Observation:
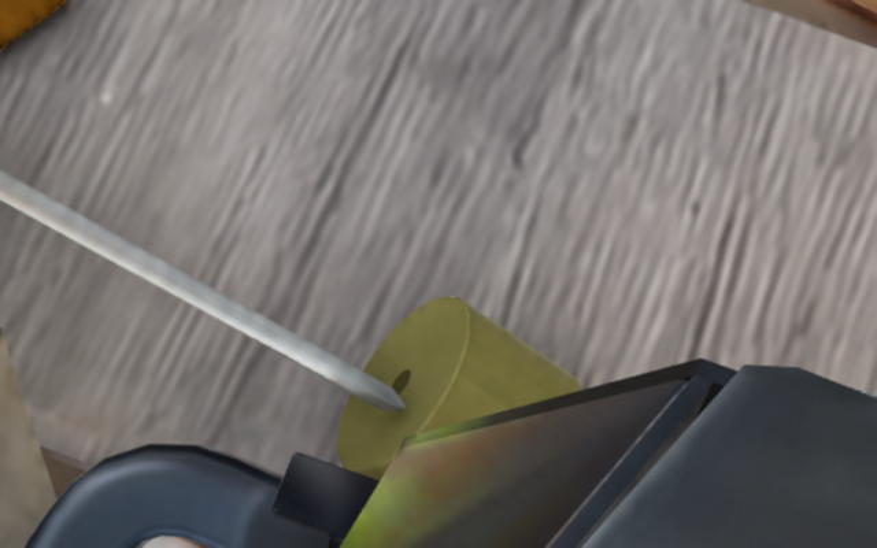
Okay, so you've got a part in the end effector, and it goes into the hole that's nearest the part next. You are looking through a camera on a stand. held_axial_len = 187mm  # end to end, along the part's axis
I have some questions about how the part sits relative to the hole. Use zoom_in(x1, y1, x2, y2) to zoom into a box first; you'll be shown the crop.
zoom_in(280, 320, 450, 490)
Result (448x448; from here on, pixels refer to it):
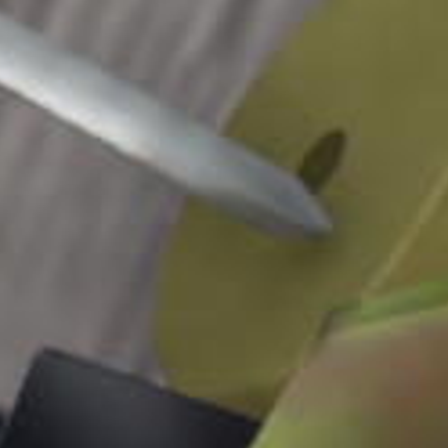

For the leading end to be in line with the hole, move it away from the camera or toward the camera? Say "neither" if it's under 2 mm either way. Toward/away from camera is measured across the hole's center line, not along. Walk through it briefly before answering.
Leading end at (327, 232), hole at (319, 164)
Gap along the axis ≈ 0.7 mm
Pushed straight in, it lands at (335, 237)
Its miss has a component of 53.1 px toward the camera
Scale that way ≈ 5.36 px/mm
Offset = 53.1 / 5.36 = 9.9 mm
Answer: away

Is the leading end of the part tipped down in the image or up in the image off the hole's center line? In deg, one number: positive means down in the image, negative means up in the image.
-4

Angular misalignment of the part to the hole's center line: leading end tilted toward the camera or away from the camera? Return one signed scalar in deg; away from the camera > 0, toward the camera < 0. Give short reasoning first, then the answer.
Leading end at (327, 232)
20 mm back along its center line: (99, 105)
If it were straight, that would be at (117, 95)
The difference has a component of 11.4 px away from the camera
At about 5.02 px/mm, that's 11.4 / 5.02 = 2.3 mm
Its back end leans asin(2.3 / 20) = 7° that way, so its leading end points toward the camera
Answer: -7
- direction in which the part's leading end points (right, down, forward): [0.83, 0.48, 0.28]
